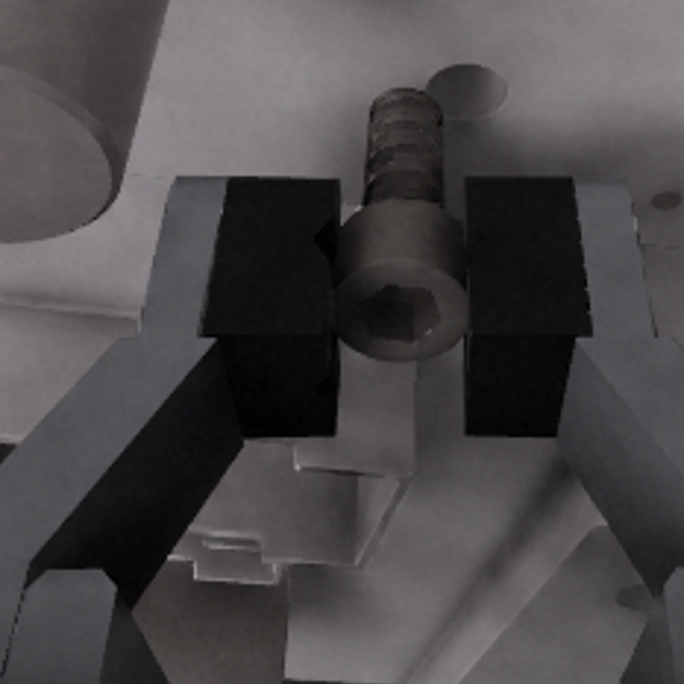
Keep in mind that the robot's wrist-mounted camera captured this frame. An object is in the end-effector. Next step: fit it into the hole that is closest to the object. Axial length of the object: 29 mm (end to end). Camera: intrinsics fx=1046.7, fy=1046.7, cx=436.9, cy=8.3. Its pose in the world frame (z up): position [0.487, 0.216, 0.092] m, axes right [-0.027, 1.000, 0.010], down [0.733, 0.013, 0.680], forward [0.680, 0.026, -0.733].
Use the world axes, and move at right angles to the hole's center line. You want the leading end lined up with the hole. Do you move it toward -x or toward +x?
-x
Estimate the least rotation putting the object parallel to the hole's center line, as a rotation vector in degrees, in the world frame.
[-1, 12, 0]
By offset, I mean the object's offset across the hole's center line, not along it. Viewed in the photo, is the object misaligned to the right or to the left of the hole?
Left
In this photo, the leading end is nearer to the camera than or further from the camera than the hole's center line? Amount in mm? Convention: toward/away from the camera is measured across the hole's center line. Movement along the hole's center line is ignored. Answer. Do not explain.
further, 1.7 mm
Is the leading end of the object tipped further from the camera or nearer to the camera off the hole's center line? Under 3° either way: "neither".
further
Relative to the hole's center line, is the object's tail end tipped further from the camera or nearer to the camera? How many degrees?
nearer, 12°
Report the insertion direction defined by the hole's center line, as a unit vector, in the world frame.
[0.00, 0.00, -1.00]
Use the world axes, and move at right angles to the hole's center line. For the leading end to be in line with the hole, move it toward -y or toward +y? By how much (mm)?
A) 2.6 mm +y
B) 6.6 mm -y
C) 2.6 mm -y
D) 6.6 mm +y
D
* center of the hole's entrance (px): (466, 93)
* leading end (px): (406, 115)
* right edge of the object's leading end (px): (443, 115)
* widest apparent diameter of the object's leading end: 74 px
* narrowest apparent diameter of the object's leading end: 59 px
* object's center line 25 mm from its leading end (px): (401, 285)
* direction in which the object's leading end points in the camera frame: [-0.01, -0.52, 0.86]
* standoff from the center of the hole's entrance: 1.6 mm
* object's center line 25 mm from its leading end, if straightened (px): (403, 320)
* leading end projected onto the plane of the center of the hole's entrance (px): (406, 104)
